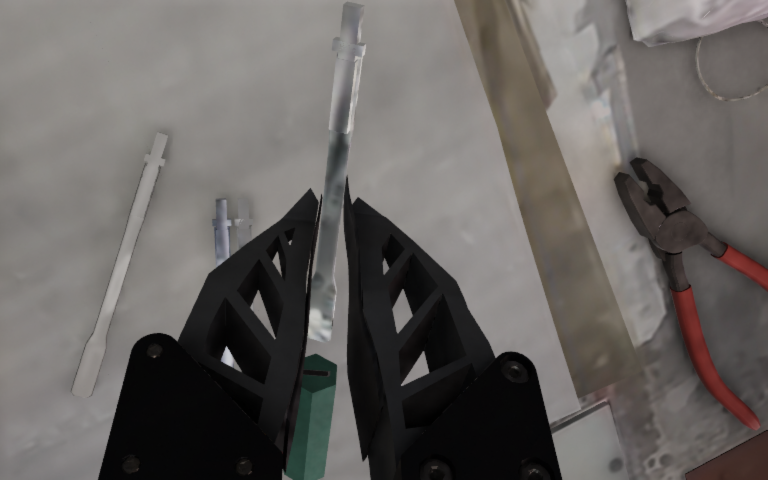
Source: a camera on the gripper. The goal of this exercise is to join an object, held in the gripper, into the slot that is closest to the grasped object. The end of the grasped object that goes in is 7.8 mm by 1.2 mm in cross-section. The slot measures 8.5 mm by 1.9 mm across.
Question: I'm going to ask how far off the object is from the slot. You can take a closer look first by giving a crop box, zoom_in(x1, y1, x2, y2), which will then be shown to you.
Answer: zoom_in(240, 220, 450, 430)
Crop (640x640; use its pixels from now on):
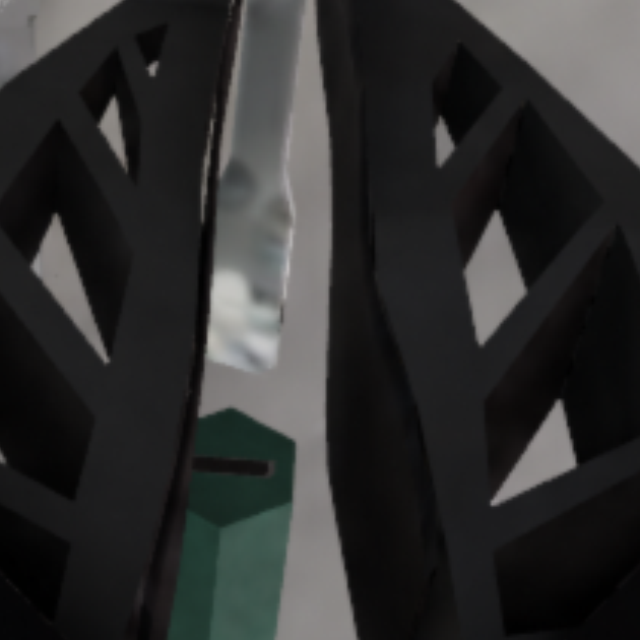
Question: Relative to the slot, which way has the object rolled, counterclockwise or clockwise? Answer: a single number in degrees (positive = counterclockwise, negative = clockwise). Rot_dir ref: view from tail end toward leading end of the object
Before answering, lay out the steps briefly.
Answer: Across its leading end, its midline runs from (195, 353) to (273, 377)
Matched to the slot, that would run from (193, 361) to (276, 368)
So it's rolled about 17° clockwise
Final answer: -17
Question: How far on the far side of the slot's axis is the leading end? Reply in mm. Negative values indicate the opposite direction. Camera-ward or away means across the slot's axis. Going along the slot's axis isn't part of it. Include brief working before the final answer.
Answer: Leading end at (234, 365), slot at (226, 465)
Gap along the axis ≈ 19.2 mm
Pushed straight in, it lands at (221, 497)
Its miss has a component of 31.7 px towards the camera
Scale that way ≈ 7.82 px/mm
Offset = 31.7 / 7.82 = 4.1 mm
Final answer: -4.1
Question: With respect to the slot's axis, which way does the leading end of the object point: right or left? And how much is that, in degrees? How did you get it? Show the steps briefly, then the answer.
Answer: Leading end at (234, 365)
30 mm back along its center line: (264, 107)
If it were straight, that would be at (258, 123)
The difference has a component of 4.1 px right
At about 11.75 px/mm, that's 4.1 / 11.75 = 0.3 mm
Its tail end leans asin(0.3 / 30) = 1° that way, so its leading end points left
Final answer: left, 1°
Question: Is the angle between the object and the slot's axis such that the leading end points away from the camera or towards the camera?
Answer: towards
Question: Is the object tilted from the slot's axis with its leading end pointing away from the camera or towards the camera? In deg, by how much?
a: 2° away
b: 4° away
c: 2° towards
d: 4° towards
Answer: d
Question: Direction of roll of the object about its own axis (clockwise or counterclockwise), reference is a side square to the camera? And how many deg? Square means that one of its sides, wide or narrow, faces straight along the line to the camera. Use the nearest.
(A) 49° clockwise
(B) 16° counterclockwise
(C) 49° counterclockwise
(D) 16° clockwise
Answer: D
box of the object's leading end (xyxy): [195, 349, 274, 379]
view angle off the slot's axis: 40°
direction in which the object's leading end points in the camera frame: [-0.14, 0.82, 0.56]
